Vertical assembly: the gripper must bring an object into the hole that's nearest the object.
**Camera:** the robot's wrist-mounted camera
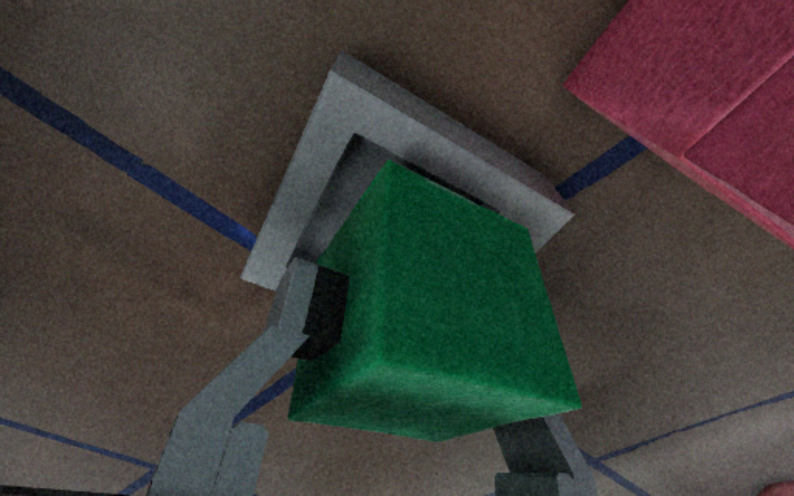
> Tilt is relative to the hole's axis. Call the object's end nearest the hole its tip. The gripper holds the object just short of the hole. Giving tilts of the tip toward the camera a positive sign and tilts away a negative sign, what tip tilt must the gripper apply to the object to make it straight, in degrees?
-12.9°
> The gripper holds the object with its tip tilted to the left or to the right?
The tip is tilted to the right.
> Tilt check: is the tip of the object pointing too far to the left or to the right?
right
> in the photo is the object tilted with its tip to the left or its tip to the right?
right
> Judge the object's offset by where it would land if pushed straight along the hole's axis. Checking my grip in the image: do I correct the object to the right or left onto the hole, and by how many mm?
Left, 8.5 mm
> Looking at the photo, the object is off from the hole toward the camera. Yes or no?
Yes
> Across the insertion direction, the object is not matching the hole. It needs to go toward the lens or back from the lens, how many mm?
Back from the lens, 2.6 mm.
